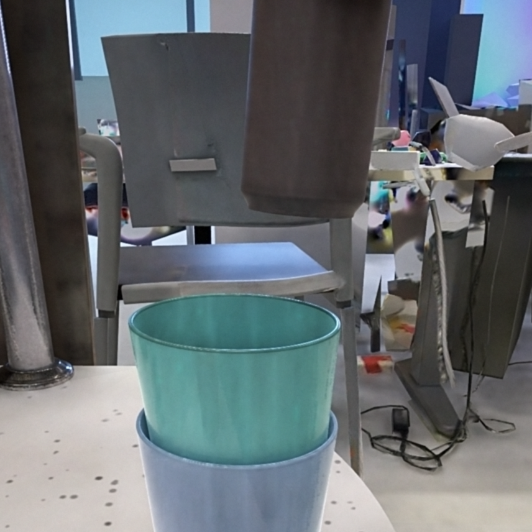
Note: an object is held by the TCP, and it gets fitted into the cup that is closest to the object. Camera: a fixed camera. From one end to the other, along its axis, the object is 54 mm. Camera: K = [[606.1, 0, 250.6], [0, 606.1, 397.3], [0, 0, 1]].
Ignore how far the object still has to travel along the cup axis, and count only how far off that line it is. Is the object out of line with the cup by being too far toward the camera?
No
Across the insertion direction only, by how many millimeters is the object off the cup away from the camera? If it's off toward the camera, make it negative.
+10 mm
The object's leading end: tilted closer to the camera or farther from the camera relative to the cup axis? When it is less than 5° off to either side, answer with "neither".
neither
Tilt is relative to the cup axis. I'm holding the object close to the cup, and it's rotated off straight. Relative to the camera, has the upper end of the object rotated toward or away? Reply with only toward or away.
away
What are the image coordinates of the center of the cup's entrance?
[235, 319]
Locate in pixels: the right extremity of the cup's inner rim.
[336, 320]
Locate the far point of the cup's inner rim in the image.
[239, 295]
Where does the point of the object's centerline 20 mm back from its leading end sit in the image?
[310, 115]
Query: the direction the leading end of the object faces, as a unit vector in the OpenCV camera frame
[-0.08, 0.93, 0.36]
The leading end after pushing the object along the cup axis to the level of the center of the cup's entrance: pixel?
[297, 308]
